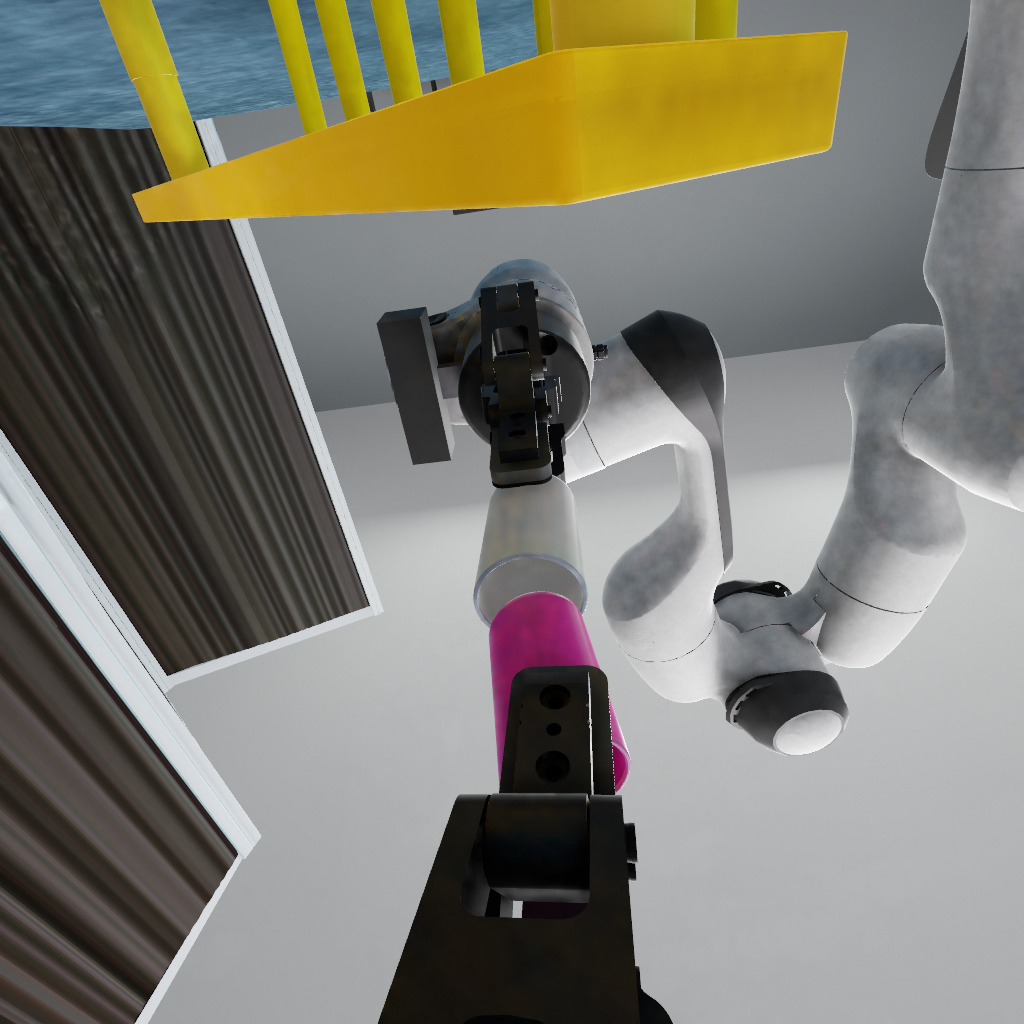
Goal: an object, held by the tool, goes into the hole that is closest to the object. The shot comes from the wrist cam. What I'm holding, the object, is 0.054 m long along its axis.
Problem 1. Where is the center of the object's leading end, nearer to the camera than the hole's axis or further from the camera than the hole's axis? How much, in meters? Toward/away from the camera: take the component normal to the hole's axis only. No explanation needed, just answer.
0.0066 m further

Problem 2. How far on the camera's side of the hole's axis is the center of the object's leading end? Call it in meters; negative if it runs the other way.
-0.0066

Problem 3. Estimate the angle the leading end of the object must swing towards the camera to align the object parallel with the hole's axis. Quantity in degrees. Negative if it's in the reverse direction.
1

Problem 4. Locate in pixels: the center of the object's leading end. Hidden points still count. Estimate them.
(534, 622)

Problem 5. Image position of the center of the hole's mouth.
(530, 600)

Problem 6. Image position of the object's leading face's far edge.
(535, 654)

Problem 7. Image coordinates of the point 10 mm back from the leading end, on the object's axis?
(540, 645)

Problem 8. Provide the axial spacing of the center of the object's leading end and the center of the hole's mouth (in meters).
0.0032

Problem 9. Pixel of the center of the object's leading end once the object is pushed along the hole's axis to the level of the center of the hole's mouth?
(534, 615)

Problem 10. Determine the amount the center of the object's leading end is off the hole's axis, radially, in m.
0.0067
